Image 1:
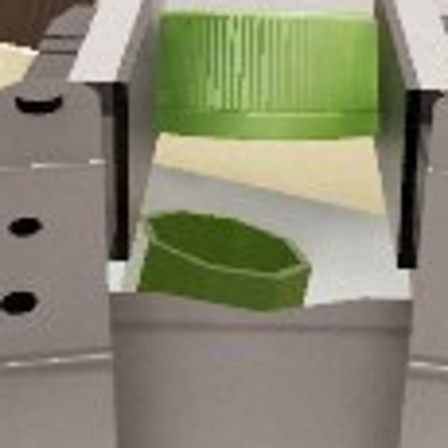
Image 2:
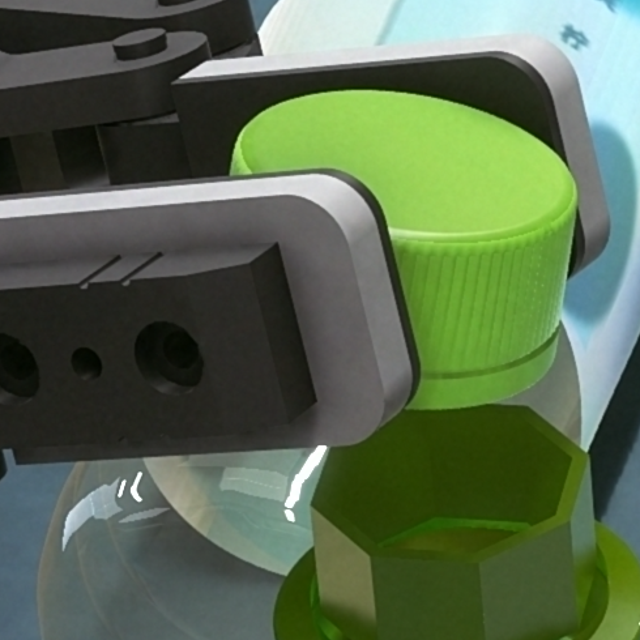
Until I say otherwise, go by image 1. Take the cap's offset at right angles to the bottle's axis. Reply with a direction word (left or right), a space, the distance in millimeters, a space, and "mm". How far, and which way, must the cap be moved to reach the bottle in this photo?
left 2.0 mm

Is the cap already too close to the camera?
Yes

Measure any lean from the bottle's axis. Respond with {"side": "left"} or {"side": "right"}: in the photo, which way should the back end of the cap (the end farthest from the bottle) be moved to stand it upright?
{"side": "right"}

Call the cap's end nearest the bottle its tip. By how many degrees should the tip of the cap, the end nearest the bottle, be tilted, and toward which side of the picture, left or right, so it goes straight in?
13.0° to the left

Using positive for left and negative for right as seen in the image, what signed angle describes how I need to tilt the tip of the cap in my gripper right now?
13.0°

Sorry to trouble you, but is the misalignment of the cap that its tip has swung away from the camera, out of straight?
No
